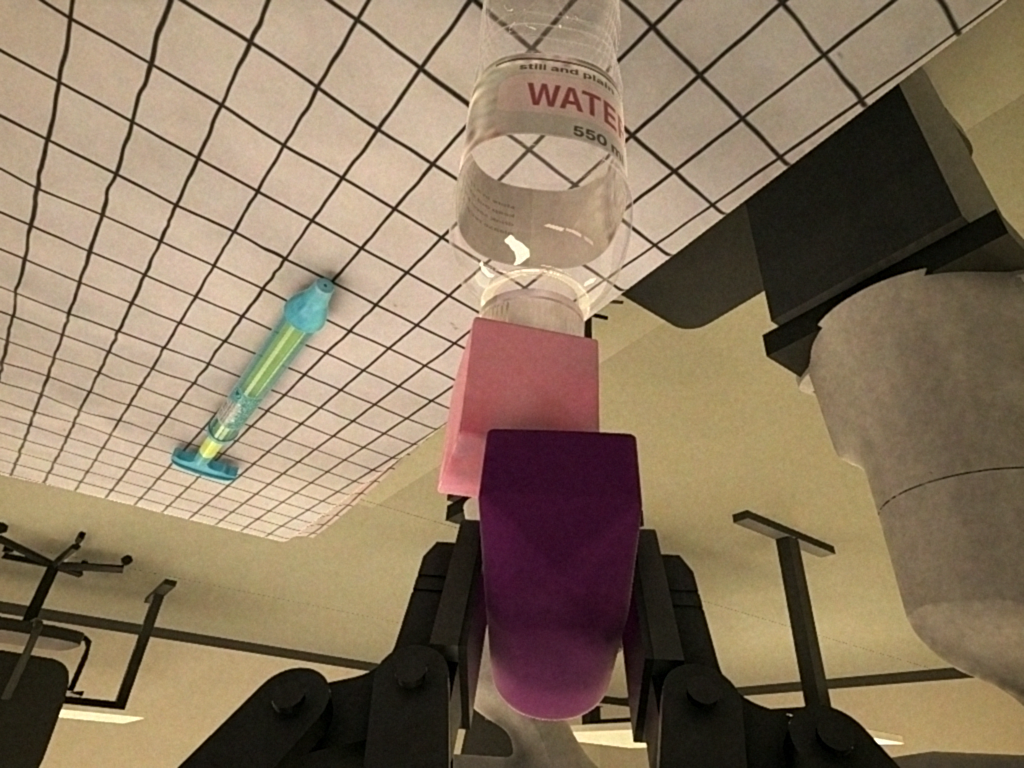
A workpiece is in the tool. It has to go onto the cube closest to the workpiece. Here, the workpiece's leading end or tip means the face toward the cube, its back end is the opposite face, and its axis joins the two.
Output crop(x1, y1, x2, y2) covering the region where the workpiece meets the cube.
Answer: crop(350, 278, 840, 768)
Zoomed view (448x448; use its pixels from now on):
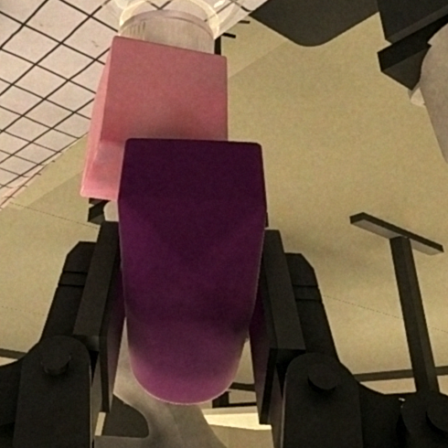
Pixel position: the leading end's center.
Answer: (188, 216)
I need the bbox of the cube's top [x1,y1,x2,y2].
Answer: [78, 141, 230, 213]
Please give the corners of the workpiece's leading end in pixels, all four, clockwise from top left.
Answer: (124, 135), (262, 141), (236, 278), (133, 272)
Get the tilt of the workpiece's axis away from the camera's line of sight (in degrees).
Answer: 56
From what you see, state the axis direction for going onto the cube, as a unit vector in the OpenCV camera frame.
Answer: [0.06, -0.84, 0.54]
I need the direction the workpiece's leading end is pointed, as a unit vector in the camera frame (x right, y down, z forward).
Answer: [0.08, -0.70, 0.71]
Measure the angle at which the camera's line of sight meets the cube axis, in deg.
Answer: 65
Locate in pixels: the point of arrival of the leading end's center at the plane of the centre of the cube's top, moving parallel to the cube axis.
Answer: (189, 183)
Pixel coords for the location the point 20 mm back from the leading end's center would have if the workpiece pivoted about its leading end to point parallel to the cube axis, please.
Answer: (187, 294)
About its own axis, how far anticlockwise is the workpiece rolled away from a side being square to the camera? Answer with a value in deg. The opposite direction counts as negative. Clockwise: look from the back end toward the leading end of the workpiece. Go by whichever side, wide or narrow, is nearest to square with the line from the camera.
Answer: -1
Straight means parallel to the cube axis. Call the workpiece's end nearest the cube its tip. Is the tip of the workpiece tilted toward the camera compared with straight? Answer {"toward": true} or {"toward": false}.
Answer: {"toward": false}
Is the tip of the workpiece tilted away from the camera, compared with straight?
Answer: Yes
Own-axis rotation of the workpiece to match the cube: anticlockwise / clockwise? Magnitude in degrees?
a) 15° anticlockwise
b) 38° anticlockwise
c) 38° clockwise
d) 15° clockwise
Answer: d
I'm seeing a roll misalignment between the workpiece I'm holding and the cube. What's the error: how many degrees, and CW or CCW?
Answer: 15° CCW
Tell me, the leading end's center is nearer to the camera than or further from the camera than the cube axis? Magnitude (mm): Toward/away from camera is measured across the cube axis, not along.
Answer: 0.2 mm further
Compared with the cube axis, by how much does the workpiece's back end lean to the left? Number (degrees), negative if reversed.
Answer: 1
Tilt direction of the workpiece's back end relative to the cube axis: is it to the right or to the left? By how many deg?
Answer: 1° left
